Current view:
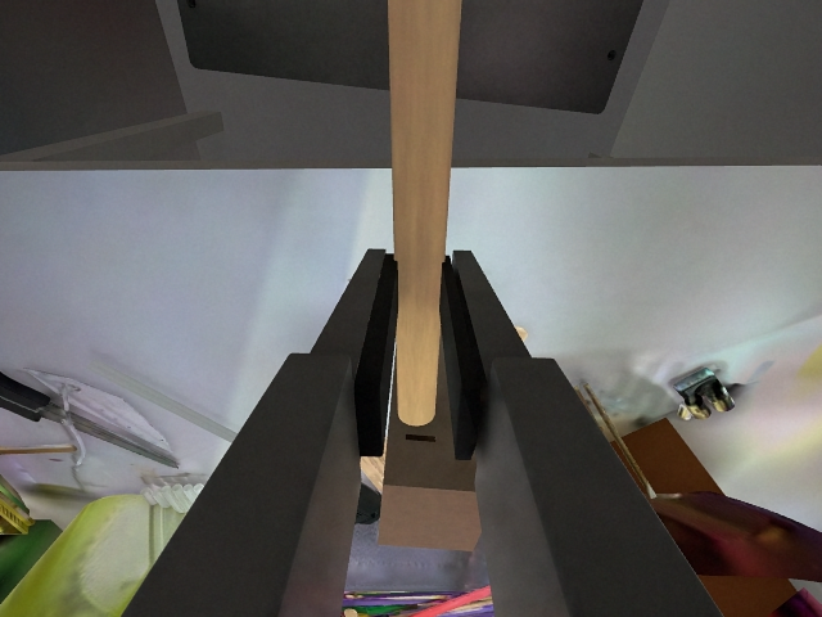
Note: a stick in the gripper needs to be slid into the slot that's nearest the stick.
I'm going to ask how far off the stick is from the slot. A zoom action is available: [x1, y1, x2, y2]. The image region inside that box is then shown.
[300, 350, 550, 600]
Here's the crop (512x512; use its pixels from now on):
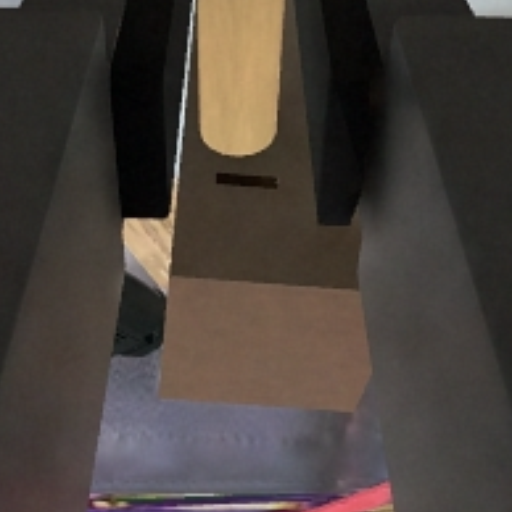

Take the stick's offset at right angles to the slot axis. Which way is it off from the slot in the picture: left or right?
Left

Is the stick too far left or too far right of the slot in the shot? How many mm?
Left, 2 mm

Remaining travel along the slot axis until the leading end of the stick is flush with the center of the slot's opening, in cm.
2.6 cm

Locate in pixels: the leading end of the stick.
(237, 152)

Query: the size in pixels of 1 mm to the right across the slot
5.5

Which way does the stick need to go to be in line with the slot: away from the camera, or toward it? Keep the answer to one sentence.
It needs to go away from the camera.

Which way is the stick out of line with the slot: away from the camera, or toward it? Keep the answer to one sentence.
It is out of line toward the camera.

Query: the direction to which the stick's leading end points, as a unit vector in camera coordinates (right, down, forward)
[-0.01, 0.83, 0.56]

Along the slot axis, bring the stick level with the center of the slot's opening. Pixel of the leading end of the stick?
(221, 251)

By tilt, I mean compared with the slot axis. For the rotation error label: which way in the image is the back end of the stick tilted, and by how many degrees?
Left, 5.0°

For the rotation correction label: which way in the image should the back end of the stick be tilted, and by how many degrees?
Right, 5.0°

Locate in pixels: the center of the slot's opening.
(247, 180)

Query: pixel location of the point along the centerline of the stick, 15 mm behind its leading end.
(238, 80)
